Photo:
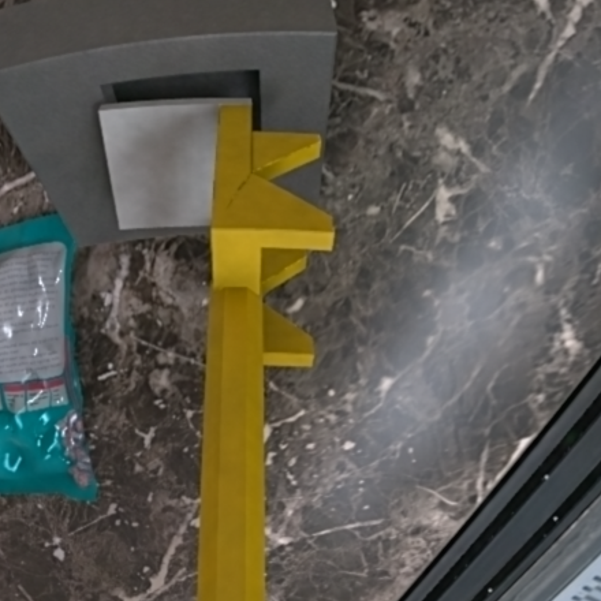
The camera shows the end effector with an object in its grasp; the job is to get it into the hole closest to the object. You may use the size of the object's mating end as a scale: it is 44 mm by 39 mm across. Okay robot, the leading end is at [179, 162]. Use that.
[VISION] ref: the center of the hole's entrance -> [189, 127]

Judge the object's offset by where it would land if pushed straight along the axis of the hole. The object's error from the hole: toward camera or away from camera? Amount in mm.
Away from camera, 5.1 mm.
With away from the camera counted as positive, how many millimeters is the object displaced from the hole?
5.1 mm
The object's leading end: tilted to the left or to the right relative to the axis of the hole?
Right
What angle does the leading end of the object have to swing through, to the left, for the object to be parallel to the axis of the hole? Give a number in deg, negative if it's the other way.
3
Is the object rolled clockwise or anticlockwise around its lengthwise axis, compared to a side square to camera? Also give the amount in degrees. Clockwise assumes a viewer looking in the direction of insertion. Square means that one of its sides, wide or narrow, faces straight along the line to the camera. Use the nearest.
10 degrees anticlockwise
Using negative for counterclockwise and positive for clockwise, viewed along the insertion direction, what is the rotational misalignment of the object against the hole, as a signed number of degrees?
+3°
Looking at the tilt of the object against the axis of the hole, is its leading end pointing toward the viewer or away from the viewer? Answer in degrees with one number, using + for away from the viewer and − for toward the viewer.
19
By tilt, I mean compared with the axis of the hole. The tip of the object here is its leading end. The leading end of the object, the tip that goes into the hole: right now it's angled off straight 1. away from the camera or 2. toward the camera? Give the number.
1
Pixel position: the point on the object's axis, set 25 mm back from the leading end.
[173, 210]
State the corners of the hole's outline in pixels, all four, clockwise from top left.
[99, 85], [259, 69], [263, 168], [133, 178]
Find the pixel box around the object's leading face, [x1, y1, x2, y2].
[100, 98, 251, 222]
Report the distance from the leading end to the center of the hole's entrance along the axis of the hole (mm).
10.2
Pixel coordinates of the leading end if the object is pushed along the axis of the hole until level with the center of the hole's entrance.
[180, 138]
